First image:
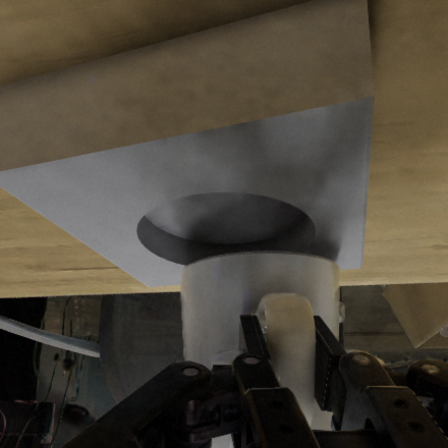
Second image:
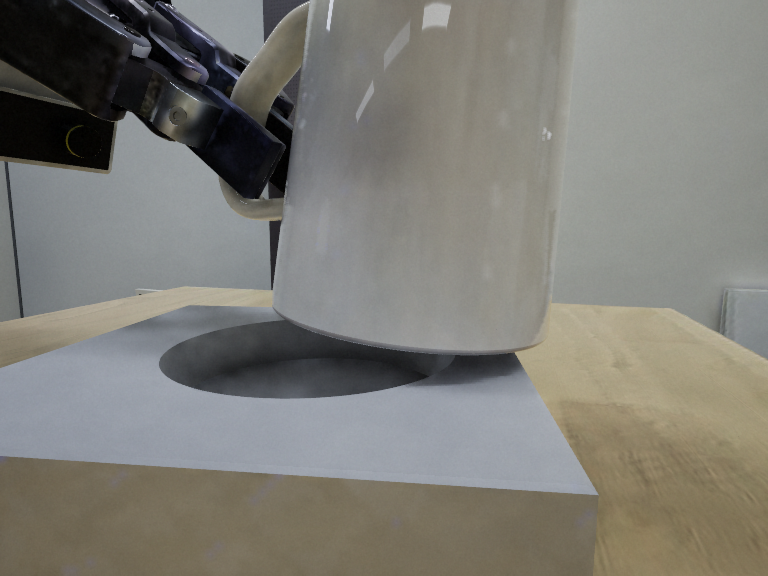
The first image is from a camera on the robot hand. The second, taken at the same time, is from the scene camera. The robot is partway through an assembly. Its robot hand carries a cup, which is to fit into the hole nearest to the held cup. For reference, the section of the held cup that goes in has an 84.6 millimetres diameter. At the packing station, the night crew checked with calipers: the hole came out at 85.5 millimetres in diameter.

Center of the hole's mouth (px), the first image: (225, 238)
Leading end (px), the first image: (258, 273)
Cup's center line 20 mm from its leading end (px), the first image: (258, 310)
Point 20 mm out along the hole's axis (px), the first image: (225, 278)
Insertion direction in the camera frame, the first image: [0.01, -0.98, 0.21]
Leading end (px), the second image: (407, 314)
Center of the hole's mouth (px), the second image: (313, 346)
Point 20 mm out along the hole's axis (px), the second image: (312, 281)
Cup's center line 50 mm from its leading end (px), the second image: (426, 151)
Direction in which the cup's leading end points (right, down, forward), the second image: [-0.10, 0.98, 0.16]
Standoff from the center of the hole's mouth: 9 mm
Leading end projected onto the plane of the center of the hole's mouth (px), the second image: (407, 341)
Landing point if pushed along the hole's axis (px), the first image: (258, 257)
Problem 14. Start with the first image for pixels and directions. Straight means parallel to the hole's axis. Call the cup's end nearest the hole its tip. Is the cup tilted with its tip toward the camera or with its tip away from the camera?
It's tilted 6° with its tip toward the camera.
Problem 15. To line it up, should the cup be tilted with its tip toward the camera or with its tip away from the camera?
Tilt it 6° with its tip away from the camera.
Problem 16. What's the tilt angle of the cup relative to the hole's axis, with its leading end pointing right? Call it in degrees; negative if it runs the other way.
-1
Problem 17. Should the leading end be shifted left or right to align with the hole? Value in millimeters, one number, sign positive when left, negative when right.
+16
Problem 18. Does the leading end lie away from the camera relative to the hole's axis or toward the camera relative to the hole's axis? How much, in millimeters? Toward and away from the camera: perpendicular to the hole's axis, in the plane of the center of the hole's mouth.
Away, 25 mm
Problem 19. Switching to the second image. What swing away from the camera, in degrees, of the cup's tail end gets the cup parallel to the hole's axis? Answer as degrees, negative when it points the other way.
+2
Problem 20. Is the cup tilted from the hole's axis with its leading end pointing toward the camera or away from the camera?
Away
